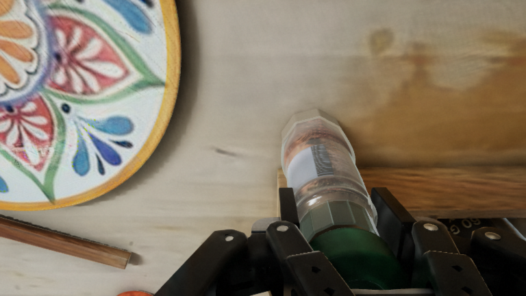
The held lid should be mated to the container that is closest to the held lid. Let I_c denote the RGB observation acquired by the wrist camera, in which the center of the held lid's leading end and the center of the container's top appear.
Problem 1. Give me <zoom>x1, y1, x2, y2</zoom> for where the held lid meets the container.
<zoom>260, 136, 420, 296</zoom>
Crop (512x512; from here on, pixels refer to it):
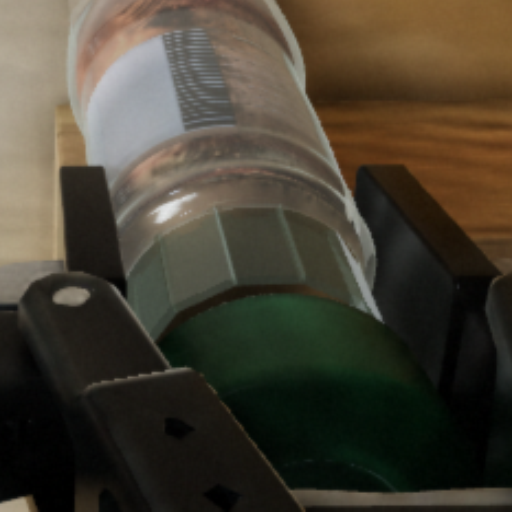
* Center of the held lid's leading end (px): (273, 425)
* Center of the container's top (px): (261, 373)
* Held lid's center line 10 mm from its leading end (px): (291, 481)
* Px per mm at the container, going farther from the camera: 5.4
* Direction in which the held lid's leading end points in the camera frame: [0.02, -0.33, 0.94]
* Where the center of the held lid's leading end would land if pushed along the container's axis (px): (262, 382)
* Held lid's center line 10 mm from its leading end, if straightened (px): (291, 491)

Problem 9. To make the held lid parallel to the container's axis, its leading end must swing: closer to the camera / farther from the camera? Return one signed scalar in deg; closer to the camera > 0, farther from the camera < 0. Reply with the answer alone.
9

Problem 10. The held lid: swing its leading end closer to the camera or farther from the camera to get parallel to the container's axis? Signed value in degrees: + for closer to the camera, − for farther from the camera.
9

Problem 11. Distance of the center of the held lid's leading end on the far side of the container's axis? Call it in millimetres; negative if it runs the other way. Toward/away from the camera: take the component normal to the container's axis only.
2
